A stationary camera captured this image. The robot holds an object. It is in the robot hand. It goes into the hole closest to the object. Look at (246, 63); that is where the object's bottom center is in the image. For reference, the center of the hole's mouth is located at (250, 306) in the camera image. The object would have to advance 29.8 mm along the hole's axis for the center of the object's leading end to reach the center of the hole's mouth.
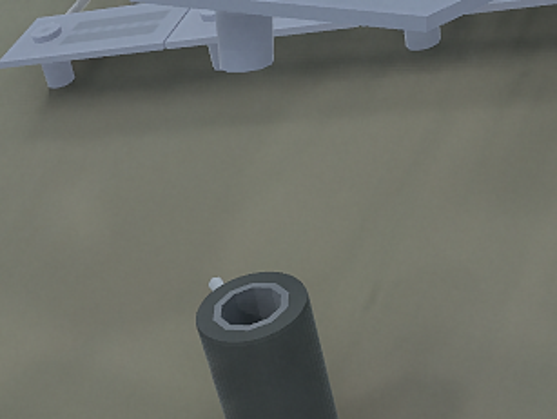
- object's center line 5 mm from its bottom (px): (244, 19)
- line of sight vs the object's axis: 74°
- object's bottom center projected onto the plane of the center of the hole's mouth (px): (298, 273)
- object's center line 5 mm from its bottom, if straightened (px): (236, 23)
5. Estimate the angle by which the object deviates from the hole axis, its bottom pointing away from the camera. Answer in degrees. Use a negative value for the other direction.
-10
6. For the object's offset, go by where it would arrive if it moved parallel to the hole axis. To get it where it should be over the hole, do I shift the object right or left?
left
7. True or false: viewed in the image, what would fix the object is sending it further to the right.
False
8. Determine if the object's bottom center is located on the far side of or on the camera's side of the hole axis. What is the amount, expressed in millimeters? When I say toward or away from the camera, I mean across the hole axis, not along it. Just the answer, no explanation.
4.0 mm to the far side
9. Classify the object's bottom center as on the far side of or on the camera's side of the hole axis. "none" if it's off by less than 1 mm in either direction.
far side
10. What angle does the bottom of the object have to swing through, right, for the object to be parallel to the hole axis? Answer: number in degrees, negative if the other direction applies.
11
